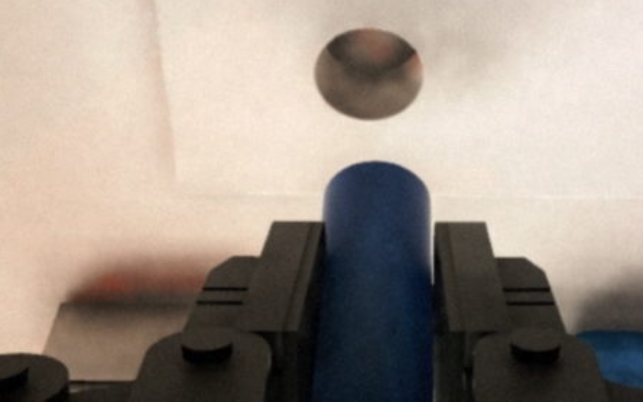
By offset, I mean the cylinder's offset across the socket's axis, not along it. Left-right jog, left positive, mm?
2.3 mm
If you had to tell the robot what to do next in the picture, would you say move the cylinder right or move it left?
I'd say move it left.
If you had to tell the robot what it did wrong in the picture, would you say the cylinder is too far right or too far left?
I'd say it's too far right.
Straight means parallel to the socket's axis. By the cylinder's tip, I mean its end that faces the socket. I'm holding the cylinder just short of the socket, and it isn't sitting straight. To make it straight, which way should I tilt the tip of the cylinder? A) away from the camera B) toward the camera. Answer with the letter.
A
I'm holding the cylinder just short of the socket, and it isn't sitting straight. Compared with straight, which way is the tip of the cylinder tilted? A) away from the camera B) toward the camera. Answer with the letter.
B
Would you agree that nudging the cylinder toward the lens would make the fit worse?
No
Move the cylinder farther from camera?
No
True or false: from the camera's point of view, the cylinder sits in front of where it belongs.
False
